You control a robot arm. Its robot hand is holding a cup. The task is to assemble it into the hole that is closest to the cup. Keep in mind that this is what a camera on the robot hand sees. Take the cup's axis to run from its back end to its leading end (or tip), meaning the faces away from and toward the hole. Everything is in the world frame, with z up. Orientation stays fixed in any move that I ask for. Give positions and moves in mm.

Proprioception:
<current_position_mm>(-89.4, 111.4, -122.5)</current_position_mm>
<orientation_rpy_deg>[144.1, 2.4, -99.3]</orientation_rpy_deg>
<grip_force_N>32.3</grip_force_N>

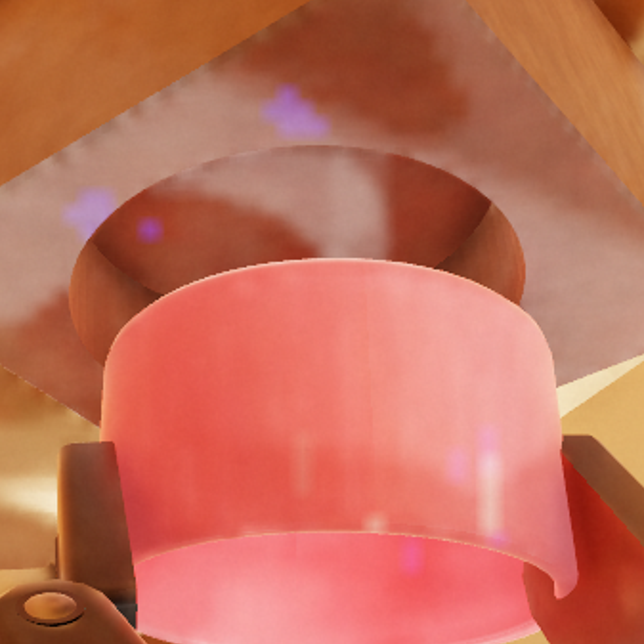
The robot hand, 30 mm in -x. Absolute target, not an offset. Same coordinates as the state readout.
(-119.4, 111.4, -122.5)
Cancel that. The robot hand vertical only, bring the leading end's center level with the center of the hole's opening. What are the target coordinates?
(-89.4, 111.4, -129.1)
